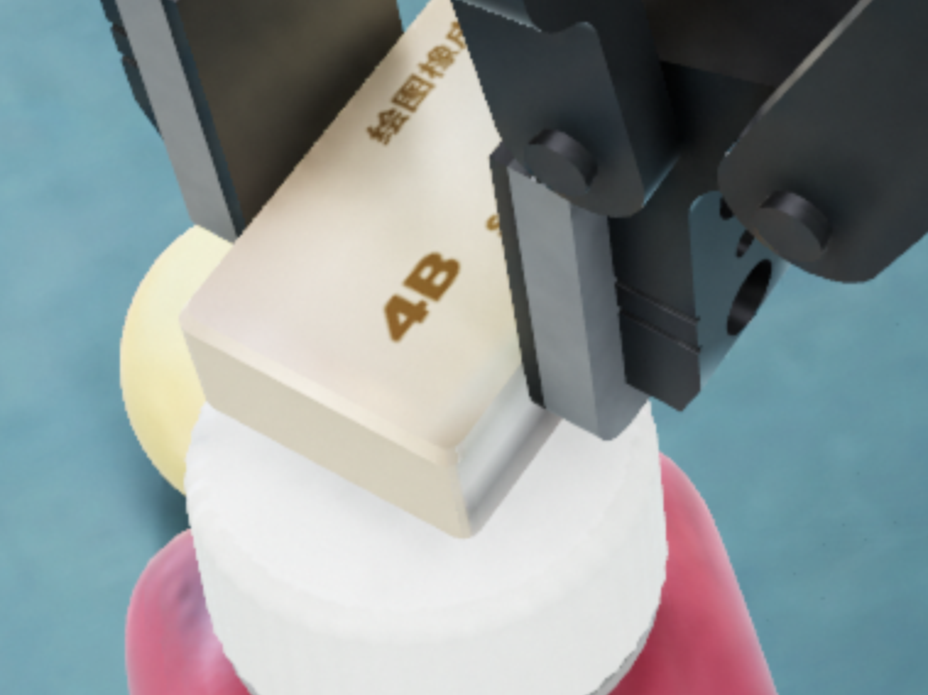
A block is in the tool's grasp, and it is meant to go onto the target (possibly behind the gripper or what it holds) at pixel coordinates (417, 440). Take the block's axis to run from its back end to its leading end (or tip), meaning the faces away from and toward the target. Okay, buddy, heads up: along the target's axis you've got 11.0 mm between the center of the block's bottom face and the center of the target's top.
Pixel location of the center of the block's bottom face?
(481, 273)
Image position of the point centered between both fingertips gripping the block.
(462, 202)
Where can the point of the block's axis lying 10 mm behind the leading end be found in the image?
(469, 206)
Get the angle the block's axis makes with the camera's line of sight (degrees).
33°
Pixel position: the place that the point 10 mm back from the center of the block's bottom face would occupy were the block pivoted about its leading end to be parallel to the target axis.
(471, 187)
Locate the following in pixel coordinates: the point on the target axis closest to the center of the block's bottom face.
(404, 350)
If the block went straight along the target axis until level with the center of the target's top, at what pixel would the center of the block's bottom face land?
(492, 363)
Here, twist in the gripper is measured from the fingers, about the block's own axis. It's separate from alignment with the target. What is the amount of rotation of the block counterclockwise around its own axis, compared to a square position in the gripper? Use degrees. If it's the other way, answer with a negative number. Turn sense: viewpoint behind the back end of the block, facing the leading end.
0
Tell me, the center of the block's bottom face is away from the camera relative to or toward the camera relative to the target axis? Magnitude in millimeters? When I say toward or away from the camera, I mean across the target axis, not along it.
away, 7.5 mm
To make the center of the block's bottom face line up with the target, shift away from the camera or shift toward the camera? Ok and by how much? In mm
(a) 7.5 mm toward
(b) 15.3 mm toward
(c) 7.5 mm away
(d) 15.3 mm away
a
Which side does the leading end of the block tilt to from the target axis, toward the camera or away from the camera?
away
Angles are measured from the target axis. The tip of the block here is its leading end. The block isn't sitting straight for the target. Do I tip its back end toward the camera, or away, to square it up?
Away
